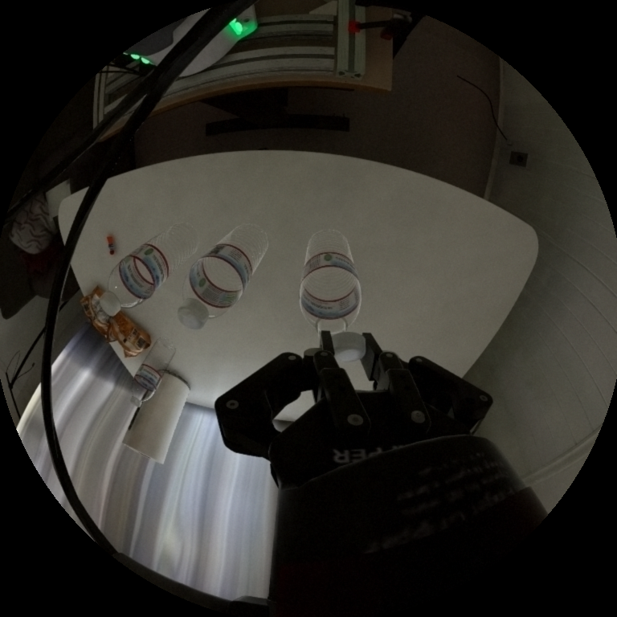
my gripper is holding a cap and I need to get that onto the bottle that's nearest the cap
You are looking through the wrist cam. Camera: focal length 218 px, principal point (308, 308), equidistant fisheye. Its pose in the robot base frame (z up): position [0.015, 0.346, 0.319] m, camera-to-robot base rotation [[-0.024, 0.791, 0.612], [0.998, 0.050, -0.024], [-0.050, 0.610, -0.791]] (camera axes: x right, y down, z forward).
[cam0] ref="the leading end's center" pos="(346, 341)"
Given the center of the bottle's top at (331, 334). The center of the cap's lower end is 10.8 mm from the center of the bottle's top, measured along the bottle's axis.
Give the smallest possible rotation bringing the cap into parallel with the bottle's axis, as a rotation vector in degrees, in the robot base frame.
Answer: [0, -14, 0]

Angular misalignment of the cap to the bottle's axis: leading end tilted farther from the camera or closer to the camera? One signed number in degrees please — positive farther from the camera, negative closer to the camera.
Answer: -14

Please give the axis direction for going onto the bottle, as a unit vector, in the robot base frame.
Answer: [0.00, 0.00, -1.00]

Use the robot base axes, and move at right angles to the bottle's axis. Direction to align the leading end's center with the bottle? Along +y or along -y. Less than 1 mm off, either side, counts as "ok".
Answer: -y

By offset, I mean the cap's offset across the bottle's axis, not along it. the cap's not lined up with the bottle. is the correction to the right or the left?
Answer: to the left

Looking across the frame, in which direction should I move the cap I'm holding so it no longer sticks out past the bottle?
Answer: To the left.

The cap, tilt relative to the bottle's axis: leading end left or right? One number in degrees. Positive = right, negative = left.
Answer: +2

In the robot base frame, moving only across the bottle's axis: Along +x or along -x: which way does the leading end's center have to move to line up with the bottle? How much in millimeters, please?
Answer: +x, 4 mm

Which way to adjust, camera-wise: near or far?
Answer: Far.

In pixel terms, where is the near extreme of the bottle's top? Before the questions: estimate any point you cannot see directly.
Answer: (330, 324)

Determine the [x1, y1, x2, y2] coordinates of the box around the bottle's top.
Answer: [318, 324, 345, 344]

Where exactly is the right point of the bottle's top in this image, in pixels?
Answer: (345, 333)

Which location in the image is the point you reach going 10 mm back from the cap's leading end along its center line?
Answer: (347, 353)

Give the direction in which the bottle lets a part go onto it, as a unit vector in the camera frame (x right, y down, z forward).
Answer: [0.05, -0.61, 0.79]

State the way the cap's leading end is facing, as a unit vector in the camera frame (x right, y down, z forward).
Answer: [0.05, -0.78, 0.62]

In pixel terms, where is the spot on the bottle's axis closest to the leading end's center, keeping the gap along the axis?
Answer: (332, 344)

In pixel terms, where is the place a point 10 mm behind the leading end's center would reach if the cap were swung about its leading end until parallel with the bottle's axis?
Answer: (347, 351)

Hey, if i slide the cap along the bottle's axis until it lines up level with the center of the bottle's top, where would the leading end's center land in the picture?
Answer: (345, 331)
